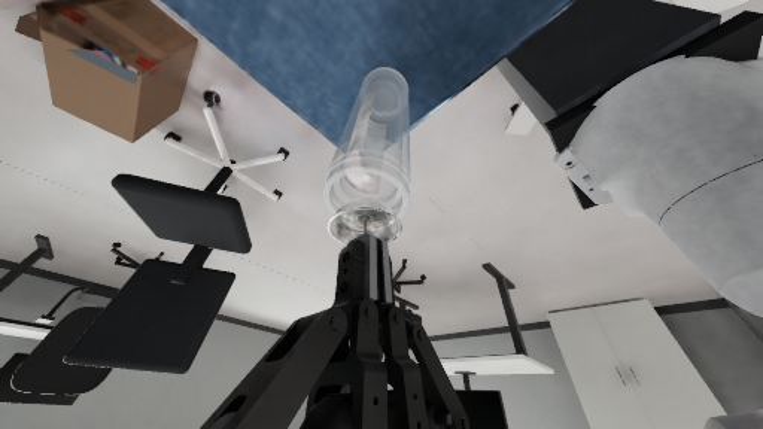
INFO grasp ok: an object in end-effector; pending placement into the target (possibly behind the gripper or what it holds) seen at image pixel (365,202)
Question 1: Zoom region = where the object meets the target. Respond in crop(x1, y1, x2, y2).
crop(310, 130, 460, 280)
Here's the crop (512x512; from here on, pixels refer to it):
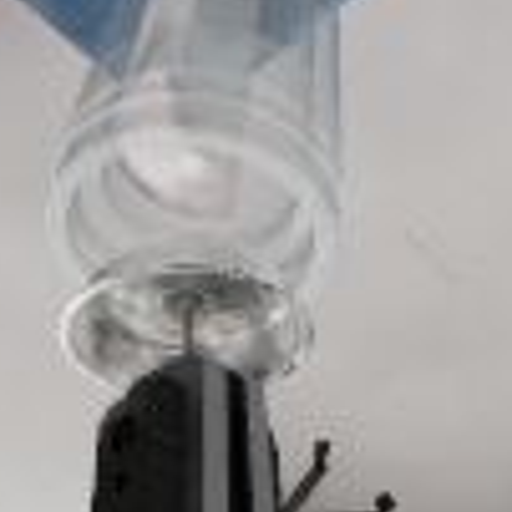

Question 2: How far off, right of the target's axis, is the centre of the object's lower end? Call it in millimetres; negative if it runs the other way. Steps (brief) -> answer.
Leading end at [188, 279], target at [190, 246]
Gap along the axis ≈ 11.9 mm
Pushed straight in, it lands at [194, 236]
Its miss has a component of 2.6 px right
Scale that way ≈ 4.76 px/mm
Offset = 2.6 / 4.76 = 0.5 mm
Final answer: 0.5

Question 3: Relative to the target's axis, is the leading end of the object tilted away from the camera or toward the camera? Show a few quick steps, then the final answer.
Leading end at [188, 279]
10 mm back along its center line: [187, 321]
If it were straight, that would be at [182, 319]
The difference has a component of 2.0 px away from the camera
At about 3.17 px/mm, that's 2.0 / 3.17 = 0.6 mm
Its tail end leans asin(0.6 / 10) = 3° that way, so its leading end points toward the camera
Final answer: toward

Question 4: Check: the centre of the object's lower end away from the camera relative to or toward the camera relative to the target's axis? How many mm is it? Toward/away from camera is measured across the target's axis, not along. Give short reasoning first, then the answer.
Leading end at [188, 279], target at [190, 246]
Gap along the axis ≈ 11.9 mm
Pushed straight in, it lands at [194, 236]
Its miss has a component of 10.6 px toward the camera
Scale that way ≈ 3.25 px/mm
Offset = 10.6 / 3.25 = 3.3 mm
Final answer: toward, 3.3 mm

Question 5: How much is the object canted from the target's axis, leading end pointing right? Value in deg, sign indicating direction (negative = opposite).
-6

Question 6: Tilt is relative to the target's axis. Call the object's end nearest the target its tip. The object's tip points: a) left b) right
a

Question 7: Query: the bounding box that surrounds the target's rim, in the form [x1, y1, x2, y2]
[64, 148, 316, 324]

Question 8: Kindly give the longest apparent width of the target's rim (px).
253 px

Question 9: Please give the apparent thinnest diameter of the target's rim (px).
171 px

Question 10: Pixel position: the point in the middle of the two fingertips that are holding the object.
[191, 420]

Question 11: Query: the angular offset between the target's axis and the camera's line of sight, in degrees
47°

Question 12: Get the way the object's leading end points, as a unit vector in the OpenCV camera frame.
[-0.04, -0.81, 0.58]
